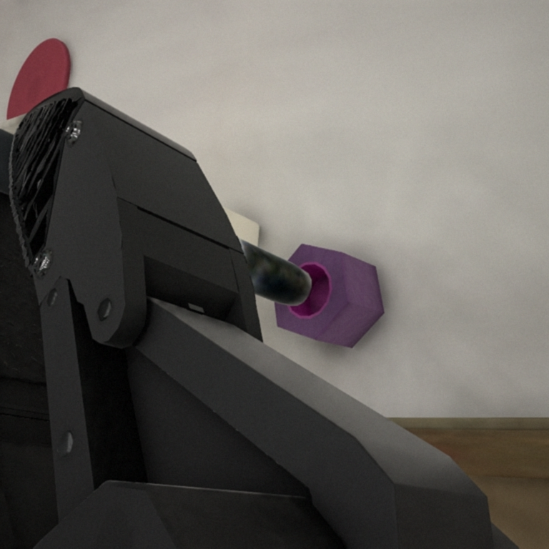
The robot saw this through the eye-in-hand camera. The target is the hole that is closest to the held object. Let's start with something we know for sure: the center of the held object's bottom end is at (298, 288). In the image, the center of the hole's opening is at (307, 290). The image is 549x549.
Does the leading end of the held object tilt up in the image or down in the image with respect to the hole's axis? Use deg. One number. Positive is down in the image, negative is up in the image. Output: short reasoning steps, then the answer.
Leading end at (298, 288)
20 mm back along its center line: (262, 273)
If it were straight, that would be at (264, 278)
The difference has a component of 4.1 px up in the image
At about 2.79 px/mm, that's 4.1 / 2.79 = 1.5 mm
Its back end leans asin(1.5 / 20) = 4° that way, so its leading end points down in the image
=> 4
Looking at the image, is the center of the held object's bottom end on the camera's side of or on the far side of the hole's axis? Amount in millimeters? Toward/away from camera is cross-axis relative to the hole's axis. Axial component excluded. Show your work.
Leading end at (298, 288), hole at (307, 290)
Gap along the axis ≈ 12.0 mm
Pushed straight in, it lands at (317, 294)
Its miss has a component of 10.8 px towards the camera
Scale that way ≈ 1.97 px/mm
Offset = 10.8 / 1.97 = 5.5 mm
=> 5.5 mm to the camera's side
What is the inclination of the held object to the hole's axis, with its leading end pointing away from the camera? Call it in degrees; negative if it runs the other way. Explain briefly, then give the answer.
Leading end at (298, 288)
20 mm back along its center line: (262, 273)
If it were straight, that would be at (264, 278)
The difference has a component of 3.4 px away from the camera
At about 2.03 px/mm, that's 3.4 / 2.03 = 1.7 mm
Its back end leans asin(1.7 / 20) = 5° that way, so its leading end points towards the camera
=> -5
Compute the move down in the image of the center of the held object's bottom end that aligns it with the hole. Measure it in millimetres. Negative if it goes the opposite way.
-0.6
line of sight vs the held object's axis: 45°
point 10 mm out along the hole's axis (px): (292, 285)
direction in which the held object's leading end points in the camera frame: [0.67, 0.30, 0.68]
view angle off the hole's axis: 39°
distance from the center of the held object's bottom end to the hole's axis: 5.5 mm
